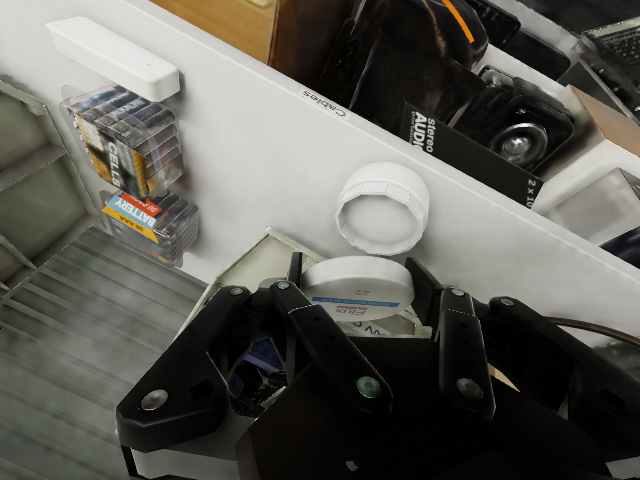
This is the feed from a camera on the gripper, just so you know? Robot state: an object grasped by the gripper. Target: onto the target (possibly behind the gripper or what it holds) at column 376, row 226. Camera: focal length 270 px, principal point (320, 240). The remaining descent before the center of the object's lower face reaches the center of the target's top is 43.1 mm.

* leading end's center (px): (354, 282)
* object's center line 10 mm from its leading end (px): (355, 299)
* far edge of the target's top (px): (368, 253)
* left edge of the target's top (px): (335, 214)
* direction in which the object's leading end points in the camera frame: [0.01, -0.82, 0.57]
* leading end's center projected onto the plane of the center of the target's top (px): (370, 231)
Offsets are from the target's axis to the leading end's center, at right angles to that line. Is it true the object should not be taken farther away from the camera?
Yes
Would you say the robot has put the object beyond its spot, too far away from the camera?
Yes
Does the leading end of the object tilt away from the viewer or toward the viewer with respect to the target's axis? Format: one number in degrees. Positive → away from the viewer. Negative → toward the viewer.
-6
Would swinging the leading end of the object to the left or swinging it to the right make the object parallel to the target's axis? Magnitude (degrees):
right, 19 degrees
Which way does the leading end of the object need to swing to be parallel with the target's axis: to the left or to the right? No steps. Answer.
right
